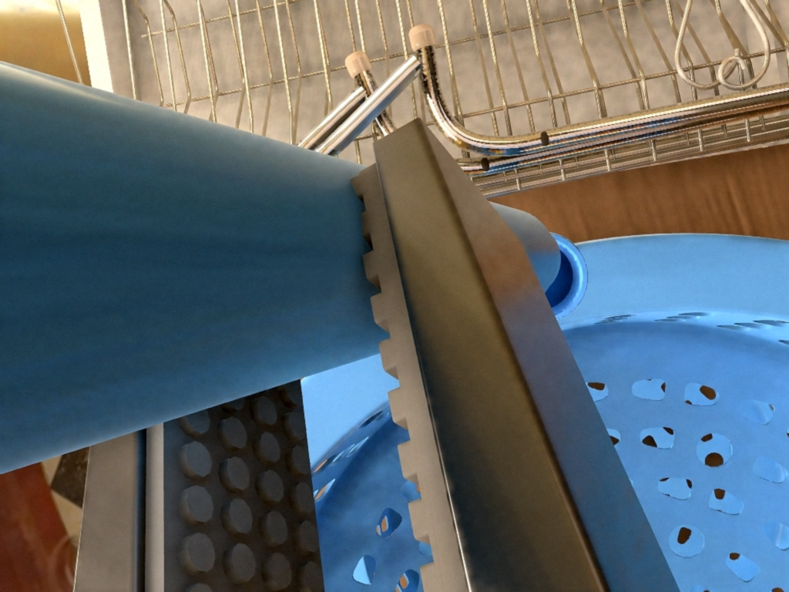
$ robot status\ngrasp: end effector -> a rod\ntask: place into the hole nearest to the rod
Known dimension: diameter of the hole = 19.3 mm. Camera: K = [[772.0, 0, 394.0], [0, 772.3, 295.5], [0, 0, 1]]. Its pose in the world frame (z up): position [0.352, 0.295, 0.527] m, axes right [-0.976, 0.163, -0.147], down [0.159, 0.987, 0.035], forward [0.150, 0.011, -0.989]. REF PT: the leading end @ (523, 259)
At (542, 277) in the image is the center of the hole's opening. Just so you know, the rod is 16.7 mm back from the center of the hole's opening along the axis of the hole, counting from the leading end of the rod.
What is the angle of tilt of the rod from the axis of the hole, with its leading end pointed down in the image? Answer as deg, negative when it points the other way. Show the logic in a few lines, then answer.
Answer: Leading end at (523, 259)
50 mm back along its center line: (464, 260)
If it were straight, that would be at (529, 255)
The difference has a component of 4.3 px down in the image
At about 5.97 px/mm, that's 4.3 / 5.97 = 0.7 mm
Its rear end leans asin(0.7 / 50) = 1° that way, so its leading end points up in the image
=> -1
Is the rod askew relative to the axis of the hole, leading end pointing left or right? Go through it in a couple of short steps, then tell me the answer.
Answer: Leading end at (523, 259)
50 mm back along its center line: (464, 260)
If it were straight, that would be at (529, 255)
The difference has a component of 64.6 px left
At about 6.02 px/mm, that's 64.6 / 6.02 = 10.7 mm
Its rear end leans asin(10.7 / 50) = 12° that way, so its leading end points right
=> Right
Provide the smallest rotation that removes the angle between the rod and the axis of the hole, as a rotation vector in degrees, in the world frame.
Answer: [-1, -12, 0]
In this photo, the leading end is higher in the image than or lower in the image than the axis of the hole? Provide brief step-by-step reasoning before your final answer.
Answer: Leading end at (523, 259), hole at (542, 277)
Gap along the axis ≈ 16.7 mm
Pushed straight in, it lands at (522, 260)
Its miss has a component of 17.3 px up in the image
Scale that way ≈ 3.99 px/mm
Offset = 17.3 / 3.99 = 4.3 mm
=> Higher
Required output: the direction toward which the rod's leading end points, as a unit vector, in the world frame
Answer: [-0.21, 0.02, -0.98]
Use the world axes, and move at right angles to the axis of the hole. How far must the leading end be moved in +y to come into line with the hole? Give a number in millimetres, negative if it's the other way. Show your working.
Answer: Move right ≈ 4.9 mm, along [-0.99, 0.16, 0.00]
Move down in the image ≈ 4.3 mm, along [0.16, 0.99, 0.00]
y: 4.9 × 0.16 + 4.3 × 0.99 = 5.0 mm
=> 5.0
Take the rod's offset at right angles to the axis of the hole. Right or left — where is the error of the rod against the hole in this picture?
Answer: Left
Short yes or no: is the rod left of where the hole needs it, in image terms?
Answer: Yes
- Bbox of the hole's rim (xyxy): [502, 238, 581, 316]
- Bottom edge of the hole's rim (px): (541, 316)
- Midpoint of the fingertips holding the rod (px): (325, 294)
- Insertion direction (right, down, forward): [0.15, -0.03, 0.99]
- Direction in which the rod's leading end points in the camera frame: [0.36, -0.05, 0.93]
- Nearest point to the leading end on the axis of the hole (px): (545, 278)
